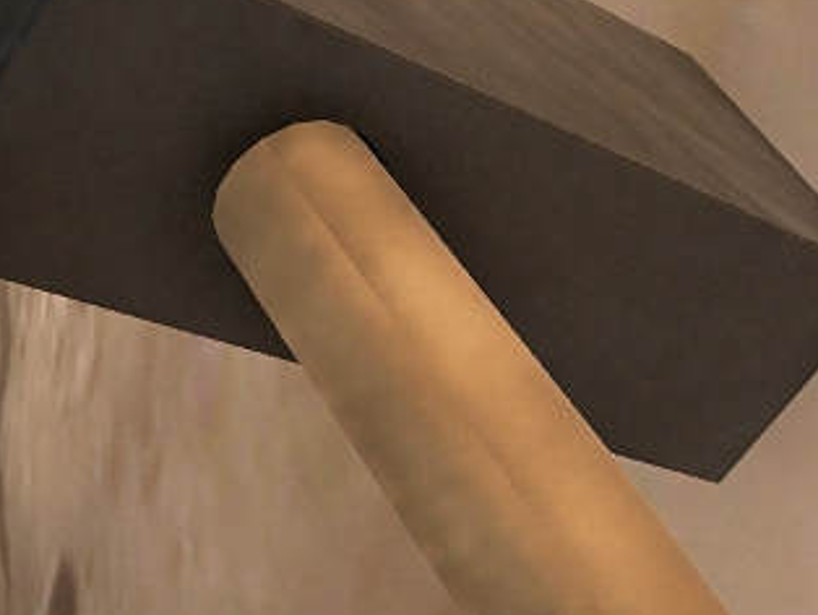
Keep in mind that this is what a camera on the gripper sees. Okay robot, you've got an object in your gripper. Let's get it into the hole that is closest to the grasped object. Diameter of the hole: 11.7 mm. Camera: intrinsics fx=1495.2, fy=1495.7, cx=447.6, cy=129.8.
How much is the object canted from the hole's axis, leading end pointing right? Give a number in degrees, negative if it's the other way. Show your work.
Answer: Leading end at (292, 190)
30 mm back along its center line: (558, 560)
If it were straight, that would be at (459, 559)
The difference has a component of 91.2 px right
At about 20.76 px/mm, that's 91.2 / 20.76 = 4.4 mm
Its tail end leans asin(4.4 / 30) = 8° that way, so its leading end points left
So: -8
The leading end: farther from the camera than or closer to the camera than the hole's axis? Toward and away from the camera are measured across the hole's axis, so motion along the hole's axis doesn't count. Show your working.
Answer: Leading end at (292, 190), hole at (306, 200)
Gap along the axis ≈ 2.4 mm
Pushed straight in, it lands at (282, 168)
Its miss has a component of 39.0 px closer to the camera
Scale that way ≈ 12.05 px/mm
Offset = 39.0 / 12.05 = 3.2 mm
So: closer
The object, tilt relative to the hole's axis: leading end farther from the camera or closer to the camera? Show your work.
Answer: Leading end at (292, 190)
30 mm back along its center line: (558, 560)
If it were straight, that would be at (459, 559)
The difference has a component of 56.5 px farther from the camera
At about 12.25 px/mm, that's 56.5 / 12.25 = 4.6 mm
Its tail end leans asin(4.6 / 30) = 9° that way, so its leading end points closer to the camera
So: closer
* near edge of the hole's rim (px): (275, 133)
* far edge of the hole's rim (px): (334, 262)
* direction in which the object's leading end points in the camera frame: [-0.51, -0.59, 0.63]
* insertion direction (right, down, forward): [-0.34, -0.55, 0.76]
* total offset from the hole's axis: 3.3 mm
